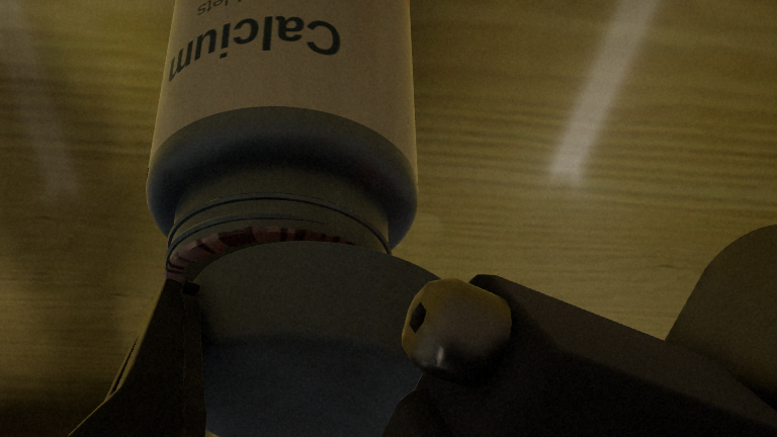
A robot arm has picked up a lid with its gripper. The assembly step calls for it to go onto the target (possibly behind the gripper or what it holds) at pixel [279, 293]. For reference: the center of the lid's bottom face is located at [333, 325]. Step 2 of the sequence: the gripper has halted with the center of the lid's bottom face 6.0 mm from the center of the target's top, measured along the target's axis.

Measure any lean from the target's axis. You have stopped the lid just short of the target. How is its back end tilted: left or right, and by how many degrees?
Left, 7°

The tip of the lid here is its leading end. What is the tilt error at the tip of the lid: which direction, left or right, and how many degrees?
Right, 7°

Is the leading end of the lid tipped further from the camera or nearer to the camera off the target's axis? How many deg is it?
Further, 3°

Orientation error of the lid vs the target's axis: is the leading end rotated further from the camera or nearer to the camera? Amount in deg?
Further, 3°

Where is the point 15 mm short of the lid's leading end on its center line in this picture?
[321, 404]

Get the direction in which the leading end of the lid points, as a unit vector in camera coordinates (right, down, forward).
[0.09, -0.79, 0.60]
